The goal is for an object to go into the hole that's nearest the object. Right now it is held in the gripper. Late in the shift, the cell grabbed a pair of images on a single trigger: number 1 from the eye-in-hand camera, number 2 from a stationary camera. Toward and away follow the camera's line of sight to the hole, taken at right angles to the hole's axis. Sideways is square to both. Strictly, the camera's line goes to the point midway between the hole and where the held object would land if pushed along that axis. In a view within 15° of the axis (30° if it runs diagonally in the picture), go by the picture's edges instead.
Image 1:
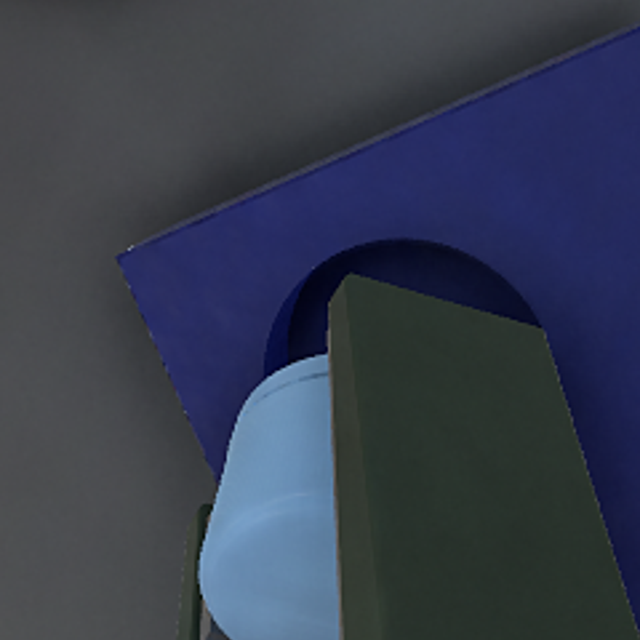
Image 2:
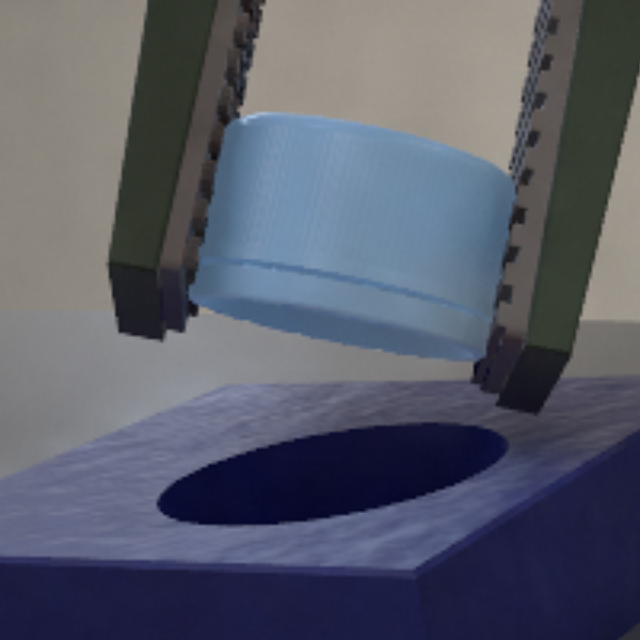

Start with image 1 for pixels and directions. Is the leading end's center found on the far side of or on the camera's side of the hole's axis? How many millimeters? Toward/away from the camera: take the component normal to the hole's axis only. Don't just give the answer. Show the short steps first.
Image 1: leading end at (373,453), hole at (406,385)
Image 2: leading end at (338,329), hole at (333,470)
Let g be the gap along the axis, d the offset away from image 1's camera, and s the offset to the right in image 1
s ≈ 0.0 mm
In image 1 it looks 8.3 mm out along the axis: 0.37 g + 0.93 d = 8.3
In image 2 it looks 14.3 mm out along the axis: 0.97 g + 0.01 d + 0.24 s = 14.3
Solving: g = 14.7 mm, d = 3.1 mm
=> 3.1 mm to the far side

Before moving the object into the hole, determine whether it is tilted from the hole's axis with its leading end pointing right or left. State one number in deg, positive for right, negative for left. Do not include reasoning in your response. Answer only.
-13

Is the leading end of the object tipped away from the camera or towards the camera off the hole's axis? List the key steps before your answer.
Leading end at (373,453)
10 mm back along its center line: (362,529)
If it were straight, that would be at (355,492)
The difference has a component of 33.8 px away from the camera
At about 9.04 px/mm, that's 33.8 / 9.04 = 3.7 mm
Its tail end leans asin(3.7 / 10) = 22° that way, so its leading end points towards the camera
=> towards
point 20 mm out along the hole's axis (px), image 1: (376,449)
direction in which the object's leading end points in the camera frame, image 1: [0.10, -0.50, 0.86]
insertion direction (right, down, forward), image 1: [0.17, -0.08, 0.98]
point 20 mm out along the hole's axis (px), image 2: (300,284)
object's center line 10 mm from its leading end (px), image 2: (357,235)
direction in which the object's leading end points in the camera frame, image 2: [-0.19, 0.98, -0.05]
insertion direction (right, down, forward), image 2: [0.14, 0.96, 0.25]
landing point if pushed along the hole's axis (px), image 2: (362,465)
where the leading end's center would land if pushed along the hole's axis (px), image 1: (396,405)
